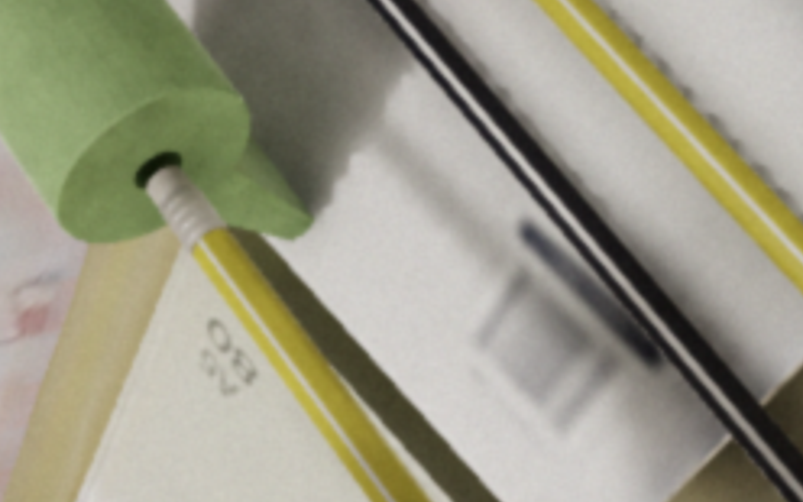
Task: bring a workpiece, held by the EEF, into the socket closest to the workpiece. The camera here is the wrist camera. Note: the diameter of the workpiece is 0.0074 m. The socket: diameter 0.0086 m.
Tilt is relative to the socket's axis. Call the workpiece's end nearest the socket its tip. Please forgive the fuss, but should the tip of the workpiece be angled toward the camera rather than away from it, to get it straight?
Yes

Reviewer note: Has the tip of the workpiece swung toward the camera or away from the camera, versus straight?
The tip has swung 6° away from the camera.

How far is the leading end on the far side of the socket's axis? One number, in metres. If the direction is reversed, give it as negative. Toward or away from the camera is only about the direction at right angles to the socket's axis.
0.0026
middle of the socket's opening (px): [158, 170]
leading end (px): [163, 178]
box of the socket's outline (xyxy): [134, 151, 181, 189]
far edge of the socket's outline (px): [166, 181]
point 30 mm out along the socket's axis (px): [261, 313]
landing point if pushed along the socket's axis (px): [162, 177]
